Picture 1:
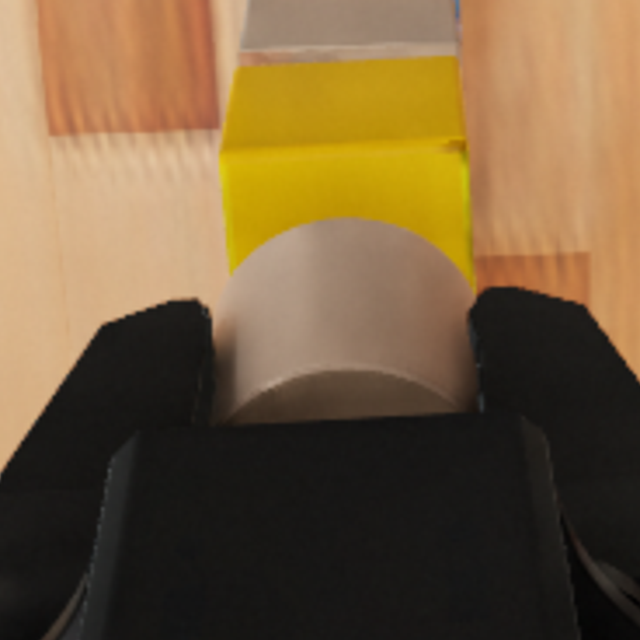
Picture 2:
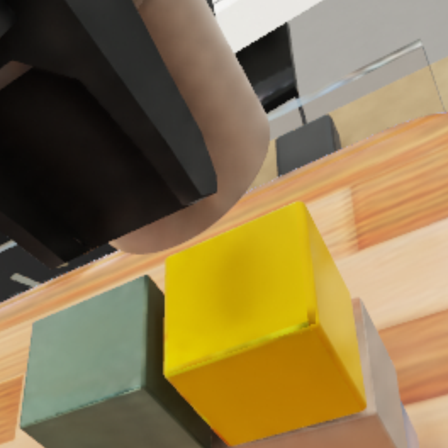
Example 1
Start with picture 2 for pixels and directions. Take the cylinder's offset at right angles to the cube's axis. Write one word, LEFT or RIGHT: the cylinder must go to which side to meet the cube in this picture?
LEFT
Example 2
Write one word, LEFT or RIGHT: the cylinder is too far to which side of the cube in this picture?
RIGHT
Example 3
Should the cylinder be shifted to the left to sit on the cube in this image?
Yes
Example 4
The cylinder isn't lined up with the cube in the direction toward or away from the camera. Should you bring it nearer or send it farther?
Farther
